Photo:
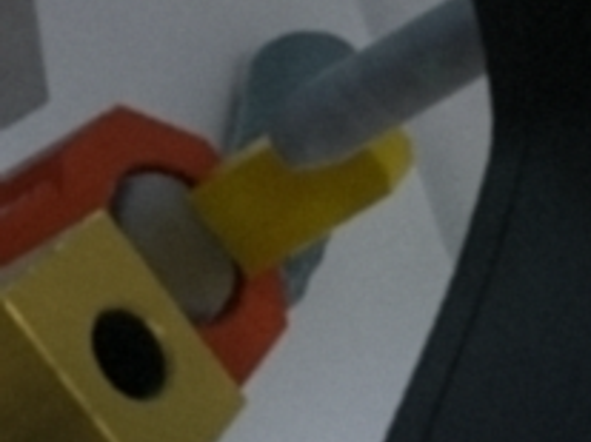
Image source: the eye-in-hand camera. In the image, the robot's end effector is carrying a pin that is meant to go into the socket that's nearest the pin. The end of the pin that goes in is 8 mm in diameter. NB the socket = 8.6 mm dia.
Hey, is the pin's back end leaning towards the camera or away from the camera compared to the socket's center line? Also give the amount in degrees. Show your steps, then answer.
If it were straight, the pin would be seen about 62° from end-on
It's seen about 70° from end-on
Its back end leans 70 - 62 = 8° away from the camera, so its leading end points towards the camera
=> Away, 8°
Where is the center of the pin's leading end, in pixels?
(281,146)
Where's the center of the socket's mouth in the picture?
(132,352)
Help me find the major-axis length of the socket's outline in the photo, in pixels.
96 px
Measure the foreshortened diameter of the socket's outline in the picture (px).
63 px
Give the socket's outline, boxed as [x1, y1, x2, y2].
[95, 308, 168, 397]
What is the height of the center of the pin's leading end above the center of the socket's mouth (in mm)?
21.6 mm
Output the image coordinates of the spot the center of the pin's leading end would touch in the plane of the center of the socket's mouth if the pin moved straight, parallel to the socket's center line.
(80,268)
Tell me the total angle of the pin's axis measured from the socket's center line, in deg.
7°
